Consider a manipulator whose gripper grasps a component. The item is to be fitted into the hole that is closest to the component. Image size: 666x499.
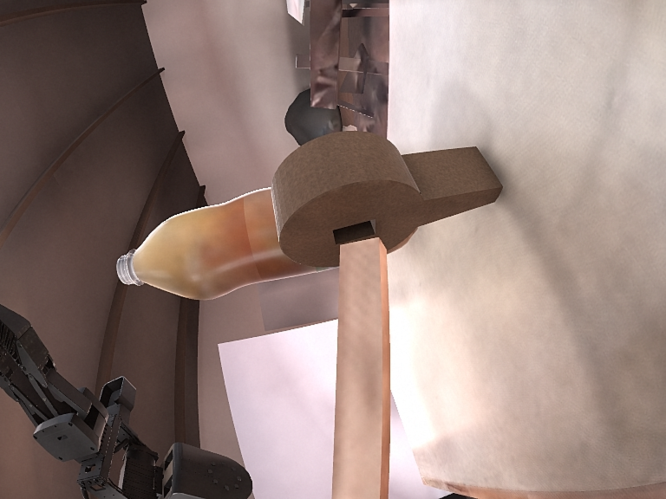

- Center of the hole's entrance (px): (354,232)
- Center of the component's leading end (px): (363,247)
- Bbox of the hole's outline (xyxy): [332, 219, 375, 244]
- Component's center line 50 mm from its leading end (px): (364,353)
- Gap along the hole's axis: 15.2 mm
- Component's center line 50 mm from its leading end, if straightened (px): (395,349)
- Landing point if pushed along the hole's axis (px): (354,221)
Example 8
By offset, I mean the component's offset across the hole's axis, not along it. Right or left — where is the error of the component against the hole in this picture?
Right
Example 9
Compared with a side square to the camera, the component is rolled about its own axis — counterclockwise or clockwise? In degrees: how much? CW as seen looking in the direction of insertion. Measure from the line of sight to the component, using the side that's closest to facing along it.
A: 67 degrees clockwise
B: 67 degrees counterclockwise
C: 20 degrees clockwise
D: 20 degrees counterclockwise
D
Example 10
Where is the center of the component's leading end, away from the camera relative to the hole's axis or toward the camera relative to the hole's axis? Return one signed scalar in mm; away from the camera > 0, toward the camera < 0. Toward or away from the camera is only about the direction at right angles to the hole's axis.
-10.8
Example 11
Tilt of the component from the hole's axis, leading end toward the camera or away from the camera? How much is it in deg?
Away, 4 degrees
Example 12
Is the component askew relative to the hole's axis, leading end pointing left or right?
Right
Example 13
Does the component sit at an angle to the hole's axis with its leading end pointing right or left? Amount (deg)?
Right, 15 degrees
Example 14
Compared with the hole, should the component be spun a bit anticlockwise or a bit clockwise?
clockwise
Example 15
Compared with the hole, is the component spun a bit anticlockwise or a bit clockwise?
anticlockwise
